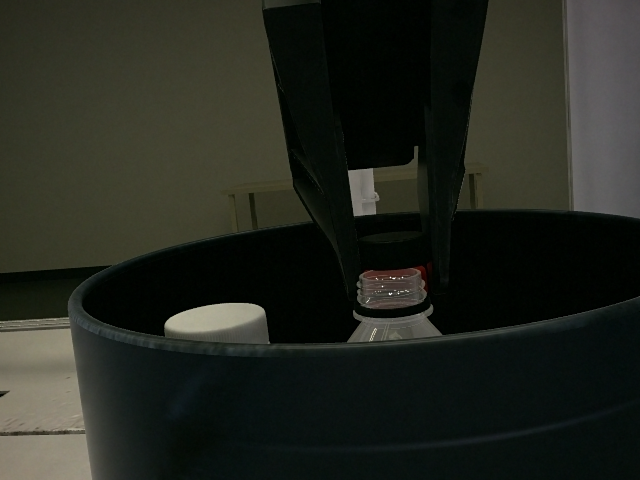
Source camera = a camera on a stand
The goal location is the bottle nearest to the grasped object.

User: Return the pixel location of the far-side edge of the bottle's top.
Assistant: (389, 267)
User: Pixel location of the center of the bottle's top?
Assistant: (389, 273)
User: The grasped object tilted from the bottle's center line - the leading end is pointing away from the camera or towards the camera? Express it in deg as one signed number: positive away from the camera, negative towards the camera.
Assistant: -1
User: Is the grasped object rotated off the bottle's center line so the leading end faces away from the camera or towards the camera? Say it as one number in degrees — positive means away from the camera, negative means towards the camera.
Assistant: -1
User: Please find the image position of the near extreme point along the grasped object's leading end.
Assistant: (395, 270)
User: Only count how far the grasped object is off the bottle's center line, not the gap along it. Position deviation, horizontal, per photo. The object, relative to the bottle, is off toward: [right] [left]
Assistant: Right
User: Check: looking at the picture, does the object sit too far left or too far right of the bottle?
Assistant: Too far right
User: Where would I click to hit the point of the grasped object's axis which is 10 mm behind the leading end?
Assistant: (392, 239)
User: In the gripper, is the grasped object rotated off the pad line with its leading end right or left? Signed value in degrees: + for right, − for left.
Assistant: 0
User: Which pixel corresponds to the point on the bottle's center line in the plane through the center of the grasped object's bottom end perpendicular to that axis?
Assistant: (389, 270)
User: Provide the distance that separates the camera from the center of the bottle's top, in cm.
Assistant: 25.6 cm
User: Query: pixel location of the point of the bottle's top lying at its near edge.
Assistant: (390, 280)
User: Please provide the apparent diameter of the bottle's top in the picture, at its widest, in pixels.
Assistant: 63
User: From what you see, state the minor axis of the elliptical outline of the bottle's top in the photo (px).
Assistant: 14
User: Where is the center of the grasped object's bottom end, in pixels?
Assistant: (394, 263)
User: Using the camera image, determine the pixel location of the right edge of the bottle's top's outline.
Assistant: (421, 271)
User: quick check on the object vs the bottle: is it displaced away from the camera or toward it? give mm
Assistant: away from the camera, 12.3 mm
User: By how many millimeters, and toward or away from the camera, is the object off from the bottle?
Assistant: 12.3 mm away from the camera.
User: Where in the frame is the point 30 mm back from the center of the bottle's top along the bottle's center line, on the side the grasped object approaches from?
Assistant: (383, 199)
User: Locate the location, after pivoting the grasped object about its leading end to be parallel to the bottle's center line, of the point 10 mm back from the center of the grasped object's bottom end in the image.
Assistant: (392, 240)
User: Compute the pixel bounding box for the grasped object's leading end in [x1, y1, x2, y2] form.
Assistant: [358, 256, 430, 270]
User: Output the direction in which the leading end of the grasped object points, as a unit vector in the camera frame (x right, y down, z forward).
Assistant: [0.10, 0.99, 0.13]
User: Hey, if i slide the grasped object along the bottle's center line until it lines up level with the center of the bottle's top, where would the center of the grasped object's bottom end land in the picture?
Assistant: (394, 267)
